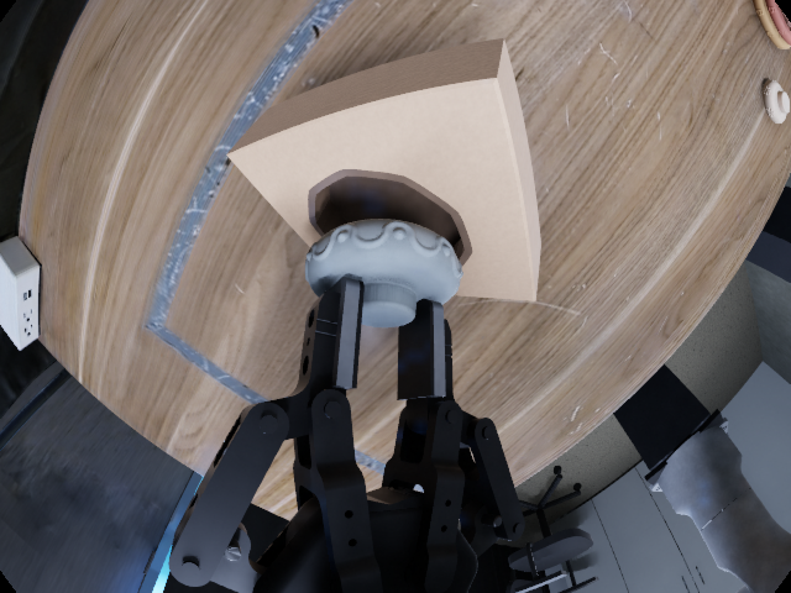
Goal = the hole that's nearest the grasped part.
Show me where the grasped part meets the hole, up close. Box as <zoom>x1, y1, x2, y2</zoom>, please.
<zoom>160, 80, 490, 410</zoom>
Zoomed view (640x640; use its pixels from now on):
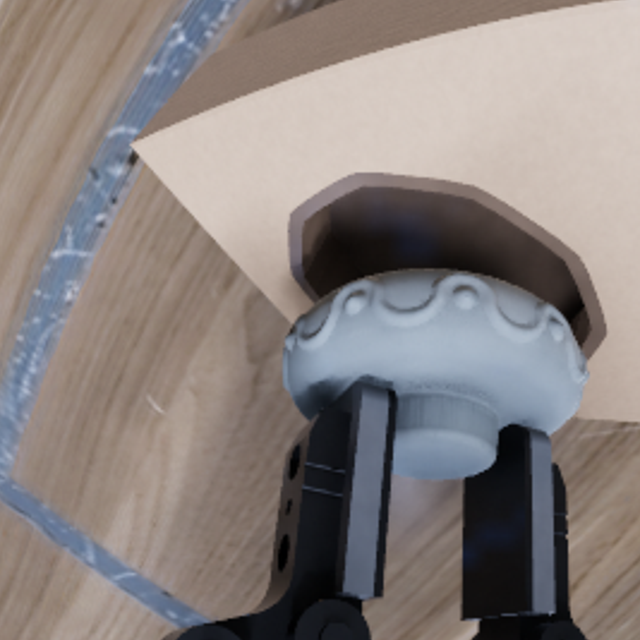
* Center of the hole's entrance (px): (438, 299)
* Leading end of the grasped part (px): (435, 343)
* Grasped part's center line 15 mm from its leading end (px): (432, 407)
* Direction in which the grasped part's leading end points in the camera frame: [0.02, -0.91, 0.40]
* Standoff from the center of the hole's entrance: 10 mm
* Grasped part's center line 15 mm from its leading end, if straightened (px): (412, 403)
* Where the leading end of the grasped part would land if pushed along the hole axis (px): (450, 305)
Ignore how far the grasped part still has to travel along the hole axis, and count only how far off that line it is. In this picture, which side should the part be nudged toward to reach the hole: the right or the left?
It should be nudged toward the left.
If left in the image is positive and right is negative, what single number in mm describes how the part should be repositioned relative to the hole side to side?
+3 mm
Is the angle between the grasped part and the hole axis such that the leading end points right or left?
Left
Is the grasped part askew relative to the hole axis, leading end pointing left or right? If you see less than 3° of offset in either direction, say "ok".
Left
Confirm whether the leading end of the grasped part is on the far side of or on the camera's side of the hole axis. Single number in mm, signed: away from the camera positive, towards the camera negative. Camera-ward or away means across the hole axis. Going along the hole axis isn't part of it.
0
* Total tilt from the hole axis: 16°
